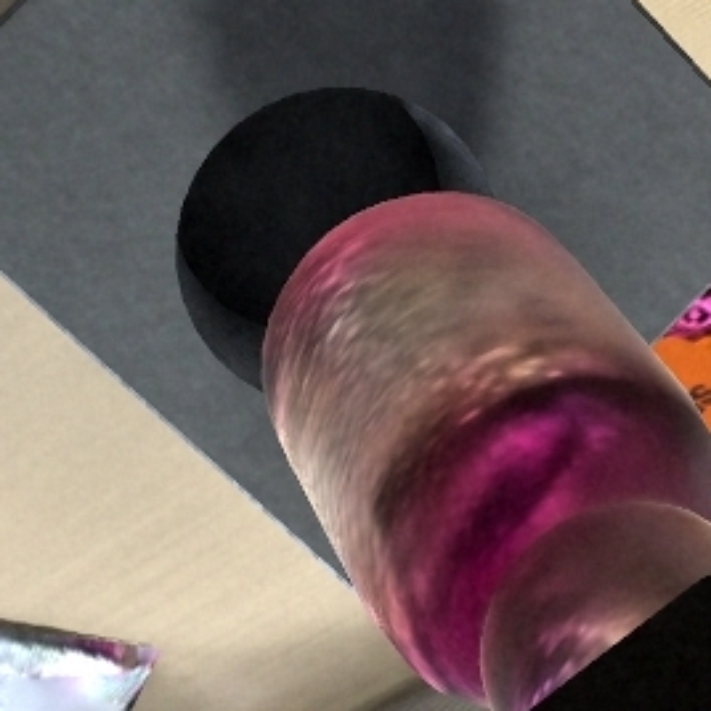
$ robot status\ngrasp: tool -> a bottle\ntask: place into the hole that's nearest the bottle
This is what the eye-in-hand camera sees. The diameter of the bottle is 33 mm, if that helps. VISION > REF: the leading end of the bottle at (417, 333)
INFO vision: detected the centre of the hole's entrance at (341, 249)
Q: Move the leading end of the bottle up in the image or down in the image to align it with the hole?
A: up
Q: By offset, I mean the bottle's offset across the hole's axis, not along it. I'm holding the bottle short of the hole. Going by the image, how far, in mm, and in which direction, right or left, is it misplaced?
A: 6 mm, right
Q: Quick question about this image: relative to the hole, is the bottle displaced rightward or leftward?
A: It's displaced rightward.
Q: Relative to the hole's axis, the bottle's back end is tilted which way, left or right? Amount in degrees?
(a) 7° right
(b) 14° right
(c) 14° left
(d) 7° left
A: a
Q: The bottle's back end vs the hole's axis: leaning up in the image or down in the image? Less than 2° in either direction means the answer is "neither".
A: down
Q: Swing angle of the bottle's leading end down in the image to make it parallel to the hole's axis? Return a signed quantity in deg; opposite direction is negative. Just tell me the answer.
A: 12
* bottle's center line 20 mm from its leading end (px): (479, 426)
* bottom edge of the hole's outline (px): (344, 408)
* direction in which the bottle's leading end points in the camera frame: [-0.33, -0.32, 0.89]
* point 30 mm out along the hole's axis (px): (381, 306)
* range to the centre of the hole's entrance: 17.2 cm
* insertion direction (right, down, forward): [-0.22, -0.12, 0.97]
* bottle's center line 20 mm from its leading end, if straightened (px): (454, 382)
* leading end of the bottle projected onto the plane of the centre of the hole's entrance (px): (395, 303)
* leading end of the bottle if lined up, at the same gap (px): (359, 274)
